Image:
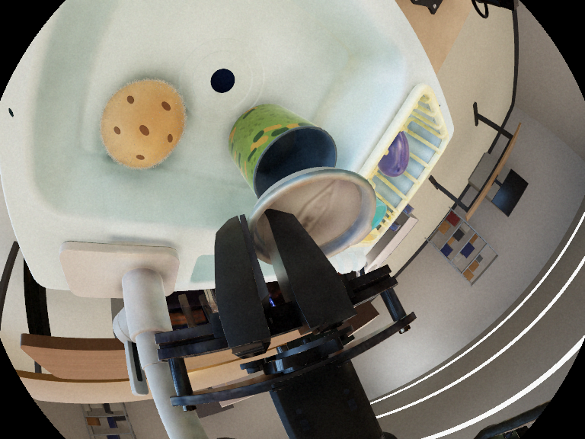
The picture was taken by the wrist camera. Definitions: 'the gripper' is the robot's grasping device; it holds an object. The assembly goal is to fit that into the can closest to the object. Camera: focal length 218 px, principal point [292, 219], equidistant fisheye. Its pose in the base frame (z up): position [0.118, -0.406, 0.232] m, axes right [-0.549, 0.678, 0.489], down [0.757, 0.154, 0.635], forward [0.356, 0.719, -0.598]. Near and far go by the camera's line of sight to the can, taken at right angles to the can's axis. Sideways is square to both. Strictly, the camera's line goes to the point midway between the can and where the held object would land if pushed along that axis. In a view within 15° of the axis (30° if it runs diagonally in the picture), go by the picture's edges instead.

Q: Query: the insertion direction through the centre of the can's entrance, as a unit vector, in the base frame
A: [0.00, 0.00, -1.00]
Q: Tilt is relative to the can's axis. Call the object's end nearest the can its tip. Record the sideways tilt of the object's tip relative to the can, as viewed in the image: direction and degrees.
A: Right, 12°
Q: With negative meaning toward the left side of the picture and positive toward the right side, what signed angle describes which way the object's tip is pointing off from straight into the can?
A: +12°
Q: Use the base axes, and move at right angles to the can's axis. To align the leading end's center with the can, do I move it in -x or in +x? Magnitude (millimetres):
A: 8.2 mm -x
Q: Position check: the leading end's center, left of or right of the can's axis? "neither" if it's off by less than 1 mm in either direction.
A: left
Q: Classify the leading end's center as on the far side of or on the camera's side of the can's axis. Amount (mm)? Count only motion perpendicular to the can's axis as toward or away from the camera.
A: 12.0 mm to the camera's side
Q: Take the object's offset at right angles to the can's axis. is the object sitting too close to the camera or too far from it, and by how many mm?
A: too close to the camera, 12.0 mm
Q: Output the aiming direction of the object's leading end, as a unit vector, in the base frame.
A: [-0.18, 0.16, -0.97]
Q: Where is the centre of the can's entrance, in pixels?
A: [298, 171]
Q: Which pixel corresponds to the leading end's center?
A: [310, 216]
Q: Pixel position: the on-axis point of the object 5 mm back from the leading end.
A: [313, 223]
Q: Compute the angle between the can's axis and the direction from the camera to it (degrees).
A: 45
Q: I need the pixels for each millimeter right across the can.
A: 1.5
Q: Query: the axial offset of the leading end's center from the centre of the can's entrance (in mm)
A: 39.6
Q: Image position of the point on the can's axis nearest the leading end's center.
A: [336, 208]
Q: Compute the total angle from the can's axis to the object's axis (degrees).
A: 14
